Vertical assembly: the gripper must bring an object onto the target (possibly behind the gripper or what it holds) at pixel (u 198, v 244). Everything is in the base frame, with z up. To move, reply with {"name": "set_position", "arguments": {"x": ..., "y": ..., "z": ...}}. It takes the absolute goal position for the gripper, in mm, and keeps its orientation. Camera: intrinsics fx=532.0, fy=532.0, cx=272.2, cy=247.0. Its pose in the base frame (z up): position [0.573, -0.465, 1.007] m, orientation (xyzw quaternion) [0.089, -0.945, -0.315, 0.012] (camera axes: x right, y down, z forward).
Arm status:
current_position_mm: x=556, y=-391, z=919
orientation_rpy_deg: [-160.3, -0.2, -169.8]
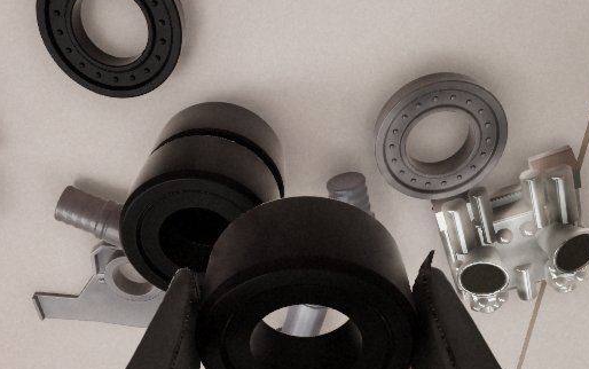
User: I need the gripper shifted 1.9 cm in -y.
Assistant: {"name": "set_position", "arguments": {"x": 556, "y": -410, "z": 919}}
